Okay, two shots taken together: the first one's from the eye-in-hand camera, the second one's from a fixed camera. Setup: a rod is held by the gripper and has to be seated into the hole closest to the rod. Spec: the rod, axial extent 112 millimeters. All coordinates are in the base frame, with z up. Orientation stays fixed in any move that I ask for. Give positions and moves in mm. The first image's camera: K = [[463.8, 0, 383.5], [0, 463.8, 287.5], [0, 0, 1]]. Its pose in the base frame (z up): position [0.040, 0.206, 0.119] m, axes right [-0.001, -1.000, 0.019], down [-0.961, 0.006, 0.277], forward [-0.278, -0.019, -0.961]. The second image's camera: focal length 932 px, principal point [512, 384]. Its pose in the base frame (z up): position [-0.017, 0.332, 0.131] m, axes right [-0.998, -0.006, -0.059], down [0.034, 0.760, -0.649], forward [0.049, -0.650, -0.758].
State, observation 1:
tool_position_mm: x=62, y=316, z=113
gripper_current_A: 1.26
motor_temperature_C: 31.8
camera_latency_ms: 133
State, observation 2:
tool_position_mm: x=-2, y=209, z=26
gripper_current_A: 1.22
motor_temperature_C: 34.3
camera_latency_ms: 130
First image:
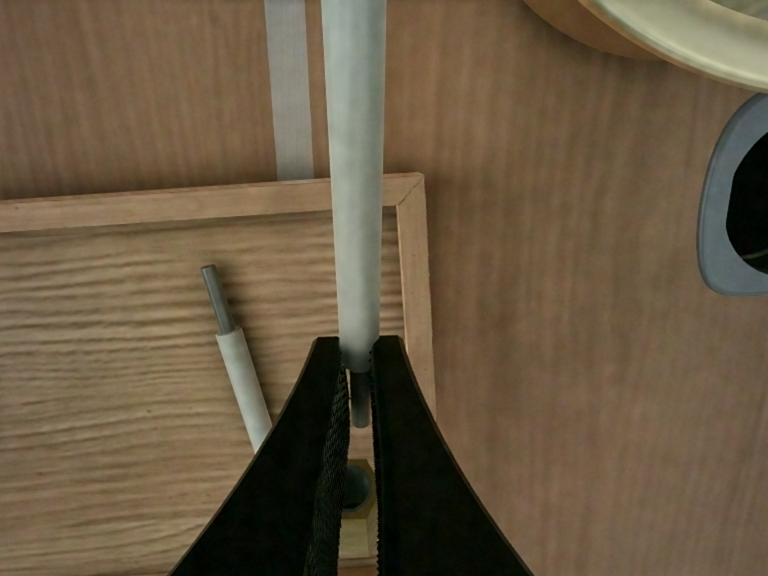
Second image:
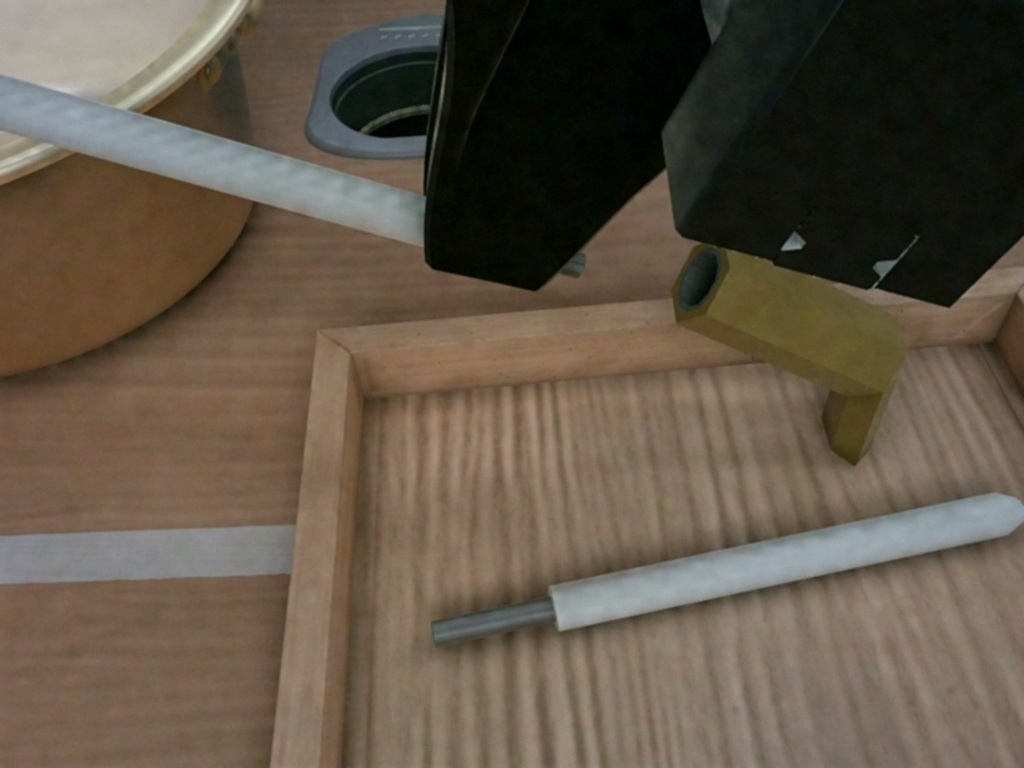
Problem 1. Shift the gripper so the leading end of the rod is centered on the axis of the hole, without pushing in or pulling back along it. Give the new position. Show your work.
Now at x=-2, y=209, z=26
Move by x=-5, y=3, z=8
x: -2 - 5 = -7
y: 209 + 3 = 212
z: 26 + 8 = 34
Answer: x=-7, y=212, z=34

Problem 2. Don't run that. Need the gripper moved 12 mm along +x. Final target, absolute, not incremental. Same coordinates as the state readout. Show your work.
Now at x=-2, y=209, z=26
Move by x=12, y=0, z=0
x: -2 + 12 = 10
y: 209 + 0 = 209
z: 26 + 0 = 26
Answer: x=10, y=209, z=26

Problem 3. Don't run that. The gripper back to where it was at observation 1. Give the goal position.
x=62, y=316, z=113
